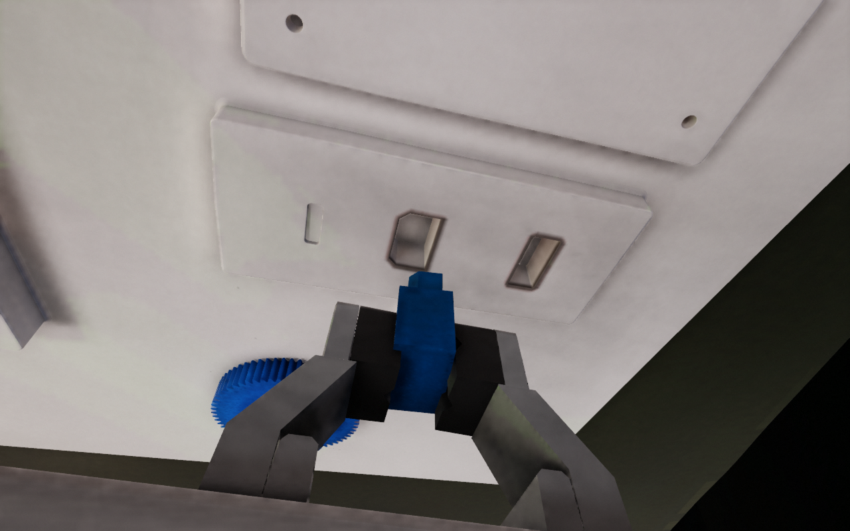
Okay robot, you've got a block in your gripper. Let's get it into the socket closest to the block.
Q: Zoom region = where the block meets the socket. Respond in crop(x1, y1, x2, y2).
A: crop(280, 120, 600, 440)
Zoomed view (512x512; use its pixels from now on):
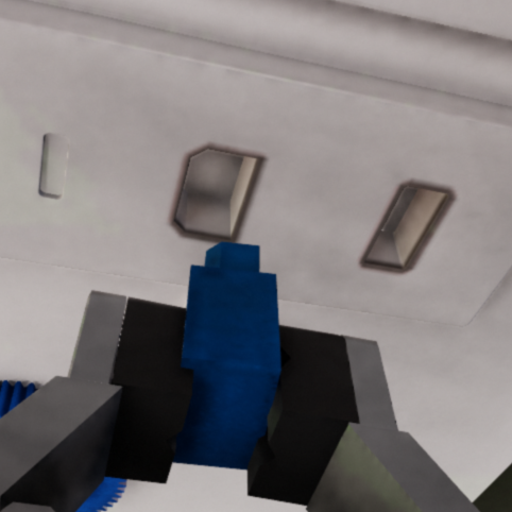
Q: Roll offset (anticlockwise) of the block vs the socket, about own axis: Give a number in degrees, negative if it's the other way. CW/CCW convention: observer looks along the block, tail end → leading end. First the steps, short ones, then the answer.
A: Across its leading end, its midline runs from [201, 281] to [251, 286]
Matched to the socket, that would run from [202, 279] to [251, 288]
So it's rolled about 6° anticlockwise
=> 6
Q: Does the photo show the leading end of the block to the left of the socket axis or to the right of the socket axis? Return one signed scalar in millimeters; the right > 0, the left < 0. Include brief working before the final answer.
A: Leading end at [226, 284], socket at [213, 196]
Gap along the axis ≈ 21.8 mm
Pushed straight in, it lands at [224, 194]
Its miss has a component of 11.3 px to the right
Scale that way ≈ 5.58 px/mm
Offset = 11.3 / 5.58 = 2.0 mm
=> 2.0
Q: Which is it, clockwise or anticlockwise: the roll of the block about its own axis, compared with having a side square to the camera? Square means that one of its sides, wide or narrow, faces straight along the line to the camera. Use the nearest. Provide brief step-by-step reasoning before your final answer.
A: Across its leading end, its midline runs from [201, 281] to [251, 286]
Square to the camera, that would run from [201, 283] to [252, 285]
So it's rolled about 6° clockwise
=> clockwise
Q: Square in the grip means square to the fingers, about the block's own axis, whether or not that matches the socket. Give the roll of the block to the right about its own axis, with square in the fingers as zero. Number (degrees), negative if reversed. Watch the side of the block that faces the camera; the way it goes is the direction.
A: -5
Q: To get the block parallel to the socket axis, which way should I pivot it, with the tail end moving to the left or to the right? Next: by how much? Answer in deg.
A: right, 2°
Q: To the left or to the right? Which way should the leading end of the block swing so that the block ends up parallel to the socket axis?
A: left
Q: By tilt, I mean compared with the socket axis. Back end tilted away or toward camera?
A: toward
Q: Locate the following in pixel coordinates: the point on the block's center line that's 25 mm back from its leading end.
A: [221, 412]
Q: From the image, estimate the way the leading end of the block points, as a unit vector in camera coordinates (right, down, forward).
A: [0.02, -0.60, 0.80]
